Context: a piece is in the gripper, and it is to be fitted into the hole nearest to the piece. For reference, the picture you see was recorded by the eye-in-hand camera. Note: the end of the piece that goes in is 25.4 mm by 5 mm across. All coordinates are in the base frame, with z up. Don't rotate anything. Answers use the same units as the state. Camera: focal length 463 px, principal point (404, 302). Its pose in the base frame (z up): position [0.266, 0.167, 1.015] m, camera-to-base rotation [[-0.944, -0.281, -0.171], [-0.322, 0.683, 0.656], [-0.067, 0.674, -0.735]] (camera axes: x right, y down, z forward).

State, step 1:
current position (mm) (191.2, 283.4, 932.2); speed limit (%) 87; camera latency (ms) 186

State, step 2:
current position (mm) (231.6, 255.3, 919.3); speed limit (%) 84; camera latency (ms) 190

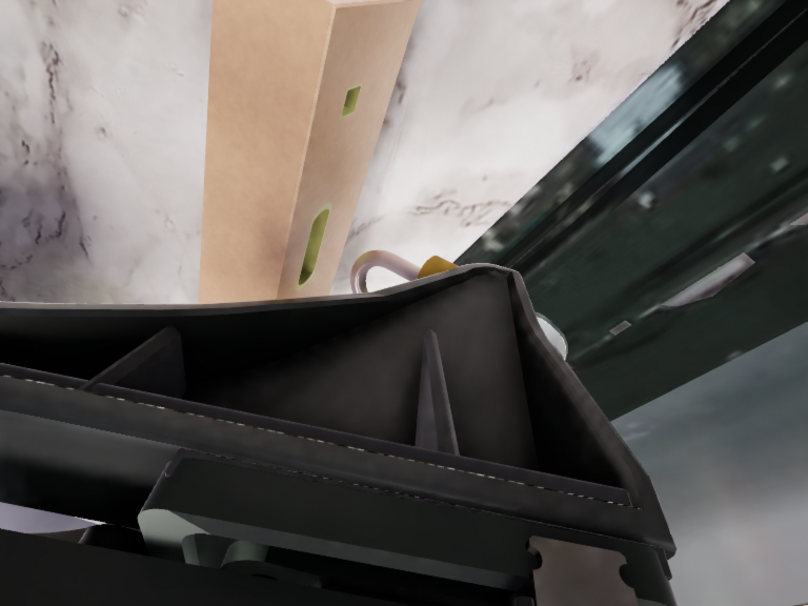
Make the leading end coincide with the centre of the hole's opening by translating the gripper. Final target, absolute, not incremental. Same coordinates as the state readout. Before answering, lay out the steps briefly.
Now at (231.6, 255.3, 919.3)
Move by (13.6, 0.1, -5.1)
x: 231.6 + 13.6 = 245.2
y: 255.3 + 0.1 = 255.4
z: 919.3 - 5.1 = 914.2
Answer: (245.2, 255.4, 914.2)

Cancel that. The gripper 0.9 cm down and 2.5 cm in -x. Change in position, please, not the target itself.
(-25.0, 0.0, -9.0)
